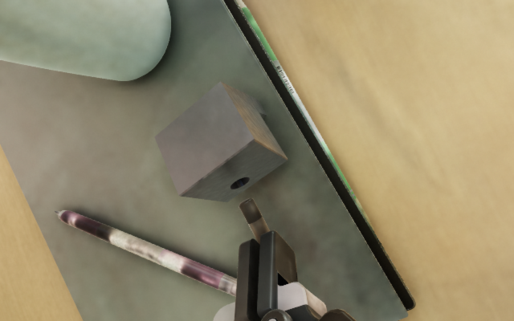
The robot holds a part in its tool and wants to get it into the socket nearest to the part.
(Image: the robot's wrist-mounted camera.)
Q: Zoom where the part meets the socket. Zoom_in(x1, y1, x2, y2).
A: zoom_in(190, 140, 290, 240)
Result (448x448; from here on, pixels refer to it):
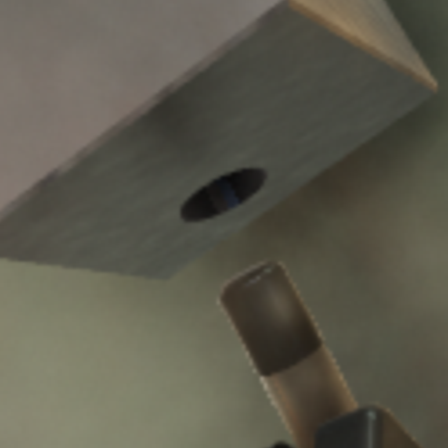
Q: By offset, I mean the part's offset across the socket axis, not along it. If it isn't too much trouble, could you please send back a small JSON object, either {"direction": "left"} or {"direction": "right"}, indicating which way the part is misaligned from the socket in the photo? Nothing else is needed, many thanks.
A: {"direction": "left"}
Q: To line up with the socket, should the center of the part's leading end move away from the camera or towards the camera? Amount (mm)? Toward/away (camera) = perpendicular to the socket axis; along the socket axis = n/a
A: 0.3 mm away
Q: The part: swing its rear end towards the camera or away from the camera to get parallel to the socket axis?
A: Towards
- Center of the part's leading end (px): [246, 273]
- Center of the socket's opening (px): [223, 194]
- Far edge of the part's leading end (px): [244, 268]
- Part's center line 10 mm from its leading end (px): [289, 355]
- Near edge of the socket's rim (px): [215, 179]
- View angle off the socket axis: 69.3°
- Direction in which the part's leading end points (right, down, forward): [-0.46, -0.89, -0.04]
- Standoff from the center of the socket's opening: 9.3 mm
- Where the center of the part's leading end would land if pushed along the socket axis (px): [208, 201]
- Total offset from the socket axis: 1.8 mm
